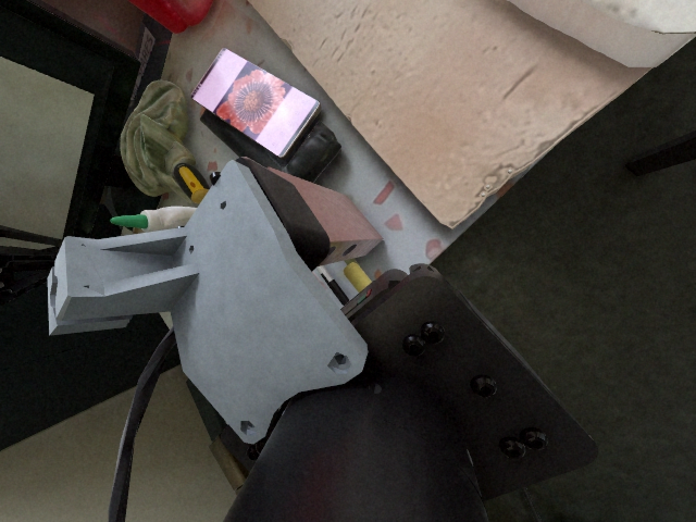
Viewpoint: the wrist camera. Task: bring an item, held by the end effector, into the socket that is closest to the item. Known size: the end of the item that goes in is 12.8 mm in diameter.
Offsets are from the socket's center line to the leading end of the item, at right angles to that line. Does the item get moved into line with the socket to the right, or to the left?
right
